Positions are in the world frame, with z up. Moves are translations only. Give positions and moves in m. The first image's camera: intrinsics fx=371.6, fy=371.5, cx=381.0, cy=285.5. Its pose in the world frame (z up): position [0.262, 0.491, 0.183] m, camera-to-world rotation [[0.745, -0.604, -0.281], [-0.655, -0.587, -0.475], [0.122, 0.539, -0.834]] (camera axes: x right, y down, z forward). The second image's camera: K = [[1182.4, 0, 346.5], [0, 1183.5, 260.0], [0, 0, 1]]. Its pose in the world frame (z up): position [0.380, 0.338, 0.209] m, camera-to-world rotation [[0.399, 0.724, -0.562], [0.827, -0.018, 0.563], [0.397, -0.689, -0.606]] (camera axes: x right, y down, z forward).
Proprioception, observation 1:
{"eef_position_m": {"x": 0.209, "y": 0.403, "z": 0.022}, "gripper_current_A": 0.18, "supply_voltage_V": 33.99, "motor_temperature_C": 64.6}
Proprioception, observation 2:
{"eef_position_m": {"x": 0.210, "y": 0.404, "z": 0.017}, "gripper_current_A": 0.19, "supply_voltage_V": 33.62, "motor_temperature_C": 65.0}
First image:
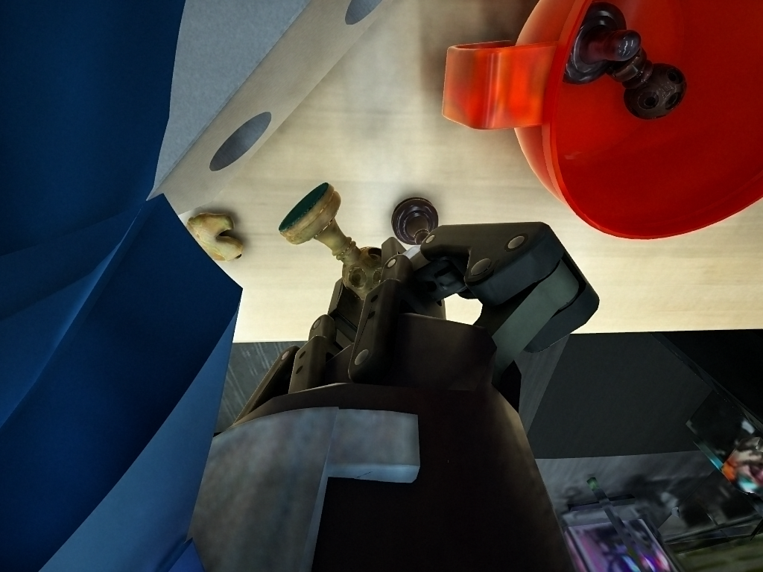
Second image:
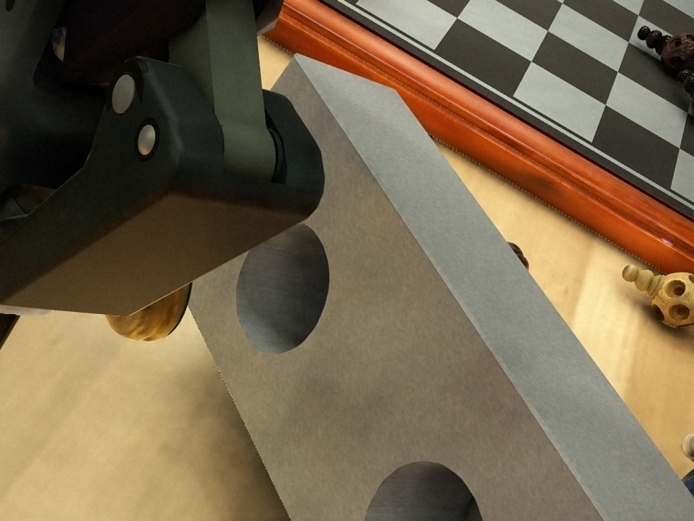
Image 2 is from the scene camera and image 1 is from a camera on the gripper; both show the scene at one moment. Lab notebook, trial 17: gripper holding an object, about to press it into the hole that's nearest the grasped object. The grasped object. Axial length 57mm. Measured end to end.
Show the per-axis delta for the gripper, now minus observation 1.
{"x": 0.001, "y": 0.001, "z": -0.005}
